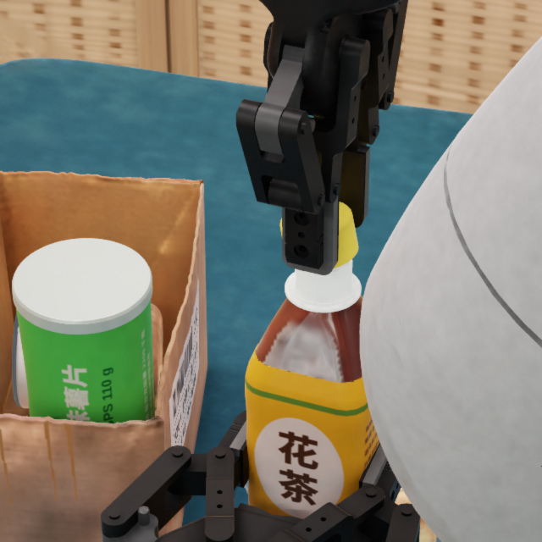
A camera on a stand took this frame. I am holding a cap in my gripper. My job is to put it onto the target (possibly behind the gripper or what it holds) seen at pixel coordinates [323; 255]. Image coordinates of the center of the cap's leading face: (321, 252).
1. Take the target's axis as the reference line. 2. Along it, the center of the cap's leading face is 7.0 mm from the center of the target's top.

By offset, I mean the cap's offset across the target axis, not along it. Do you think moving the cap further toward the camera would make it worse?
Yes

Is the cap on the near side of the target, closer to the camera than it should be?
Yes

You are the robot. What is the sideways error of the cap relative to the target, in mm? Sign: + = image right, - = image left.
-0.7 mm

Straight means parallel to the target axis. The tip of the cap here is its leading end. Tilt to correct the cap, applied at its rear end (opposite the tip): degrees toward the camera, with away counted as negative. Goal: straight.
4°

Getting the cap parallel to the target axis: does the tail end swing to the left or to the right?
Right

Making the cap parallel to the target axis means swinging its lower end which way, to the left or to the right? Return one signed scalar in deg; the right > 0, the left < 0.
-9
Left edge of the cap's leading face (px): (285, 257)
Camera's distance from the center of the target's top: 88.1 cm
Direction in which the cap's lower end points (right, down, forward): [0.16, 0.84, 0.51]
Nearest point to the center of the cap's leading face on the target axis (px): (323, 241)
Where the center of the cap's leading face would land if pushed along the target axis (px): (321, 265)
